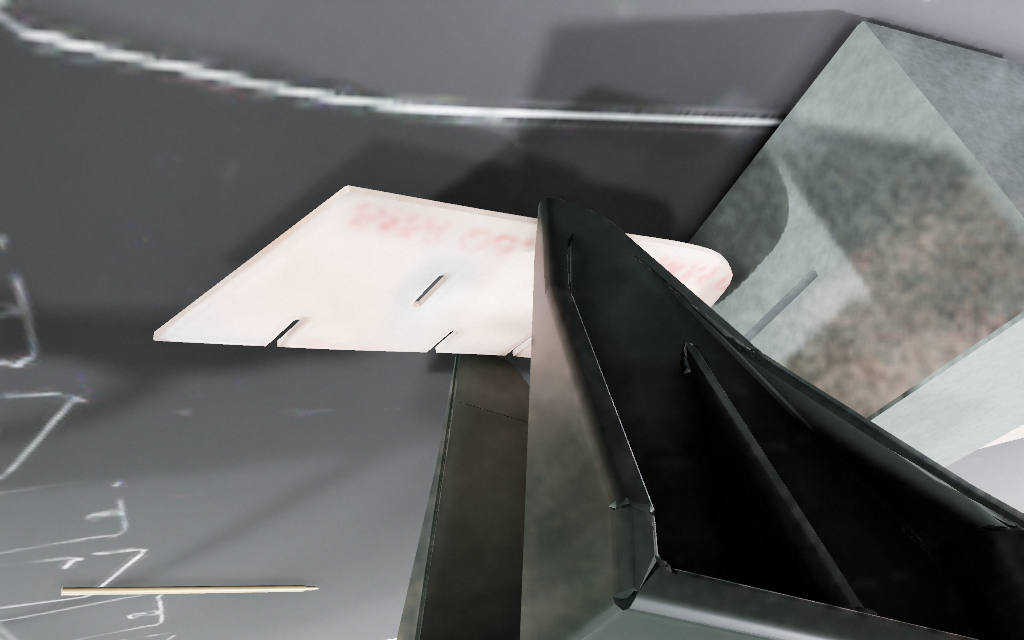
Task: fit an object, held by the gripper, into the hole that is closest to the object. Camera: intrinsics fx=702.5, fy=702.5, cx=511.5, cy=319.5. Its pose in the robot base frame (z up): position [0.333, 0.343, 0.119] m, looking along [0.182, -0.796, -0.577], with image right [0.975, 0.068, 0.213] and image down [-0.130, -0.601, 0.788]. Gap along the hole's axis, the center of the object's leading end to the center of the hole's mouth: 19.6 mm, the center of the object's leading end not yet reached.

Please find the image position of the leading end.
(702, 312)

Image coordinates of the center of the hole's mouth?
(757, 328)

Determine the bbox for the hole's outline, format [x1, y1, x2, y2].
[707, 267, 818, 379]

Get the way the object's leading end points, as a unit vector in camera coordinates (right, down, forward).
[0.92, 0.04, 0.39]

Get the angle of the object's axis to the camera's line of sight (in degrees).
52°

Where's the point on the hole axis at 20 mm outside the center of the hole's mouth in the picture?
(688, 325)

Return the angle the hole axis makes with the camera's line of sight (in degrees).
48°

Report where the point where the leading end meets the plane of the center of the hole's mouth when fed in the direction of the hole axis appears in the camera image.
(772, 315)

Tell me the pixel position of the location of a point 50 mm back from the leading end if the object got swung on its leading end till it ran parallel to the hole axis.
(490, 302)

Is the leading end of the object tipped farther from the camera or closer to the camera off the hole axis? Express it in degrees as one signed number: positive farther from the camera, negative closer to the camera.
0

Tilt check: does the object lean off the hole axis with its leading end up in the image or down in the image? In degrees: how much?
0°

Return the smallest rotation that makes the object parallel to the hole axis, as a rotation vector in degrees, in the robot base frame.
[0, 0, 0]

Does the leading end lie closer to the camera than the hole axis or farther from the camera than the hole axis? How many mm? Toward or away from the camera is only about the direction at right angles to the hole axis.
closer, 4.6 mm

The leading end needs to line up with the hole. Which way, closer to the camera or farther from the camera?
farther

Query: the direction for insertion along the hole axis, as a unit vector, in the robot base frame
[0.96, -0.26, 0.00]

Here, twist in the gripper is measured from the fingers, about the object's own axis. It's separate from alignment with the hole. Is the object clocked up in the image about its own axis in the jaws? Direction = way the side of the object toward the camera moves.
no

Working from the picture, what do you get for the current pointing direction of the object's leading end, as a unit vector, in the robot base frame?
[0.96, -0.27, 0.00]

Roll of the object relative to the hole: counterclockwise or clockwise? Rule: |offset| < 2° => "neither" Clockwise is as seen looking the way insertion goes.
neither
